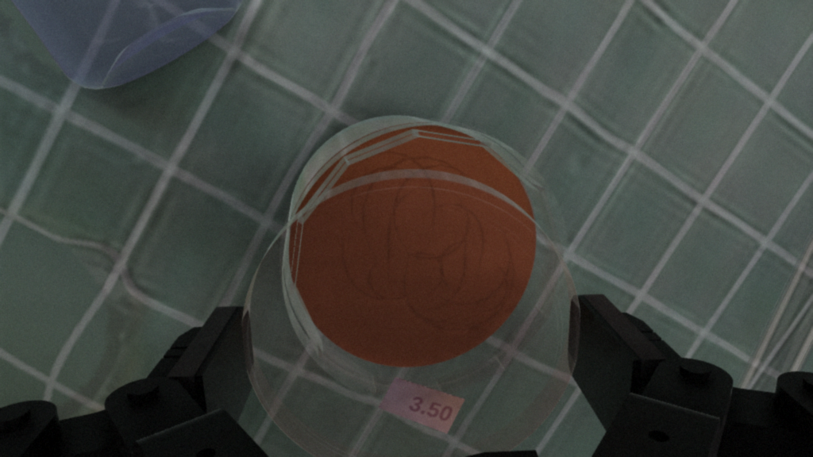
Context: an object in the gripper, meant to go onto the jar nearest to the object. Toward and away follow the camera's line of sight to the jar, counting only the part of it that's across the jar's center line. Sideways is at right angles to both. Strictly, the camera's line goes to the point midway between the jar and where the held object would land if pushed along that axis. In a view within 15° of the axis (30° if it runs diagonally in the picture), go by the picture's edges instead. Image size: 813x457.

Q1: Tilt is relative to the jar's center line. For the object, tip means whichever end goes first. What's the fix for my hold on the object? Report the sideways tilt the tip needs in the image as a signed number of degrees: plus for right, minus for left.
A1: -9°

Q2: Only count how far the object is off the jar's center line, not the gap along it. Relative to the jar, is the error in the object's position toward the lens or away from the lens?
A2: Away from the lens

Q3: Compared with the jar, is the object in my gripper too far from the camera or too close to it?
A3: It's too far from the camera.

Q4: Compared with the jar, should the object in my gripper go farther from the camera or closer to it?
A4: It should go closer to the camera.

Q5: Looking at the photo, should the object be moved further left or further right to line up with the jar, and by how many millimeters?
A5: Further right, 11.2 mm
